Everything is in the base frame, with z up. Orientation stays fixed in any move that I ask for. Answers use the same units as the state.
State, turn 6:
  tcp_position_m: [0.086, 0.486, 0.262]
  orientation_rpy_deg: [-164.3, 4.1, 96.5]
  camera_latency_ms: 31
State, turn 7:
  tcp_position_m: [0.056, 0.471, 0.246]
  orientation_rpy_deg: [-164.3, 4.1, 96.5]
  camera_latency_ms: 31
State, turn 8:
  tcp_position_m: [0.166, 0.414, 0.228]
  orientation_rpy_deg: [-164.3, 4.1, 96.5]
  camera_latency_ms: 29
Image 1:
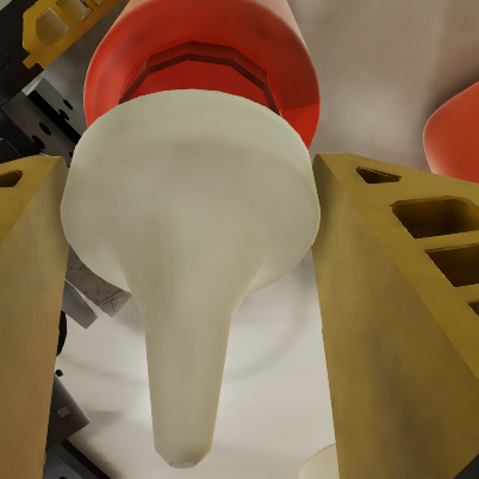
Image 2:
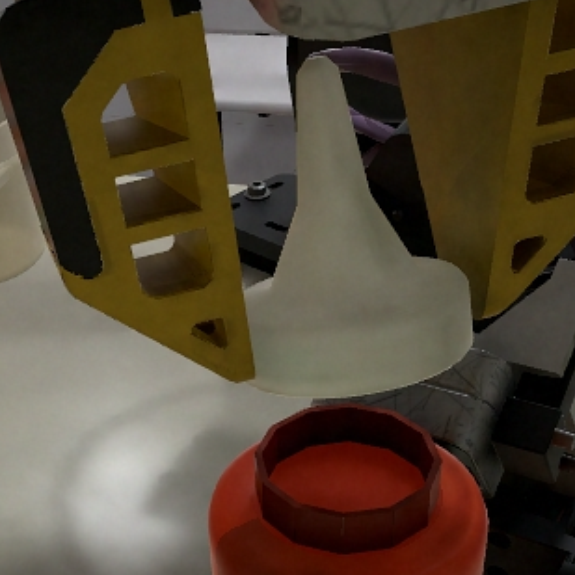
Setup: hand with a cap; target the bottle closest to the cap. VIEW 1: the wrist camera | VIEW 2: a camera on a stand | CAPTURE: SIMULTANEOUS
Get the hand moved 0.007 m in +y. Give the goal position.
[0.166, 0.421, 0.228]
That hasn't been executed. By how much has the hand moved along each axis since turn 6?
[0.080, -0.072, -0.034]
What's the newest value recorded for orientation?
[-164.3, 4.1, 96.5]
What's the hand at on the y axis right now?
0.414 m
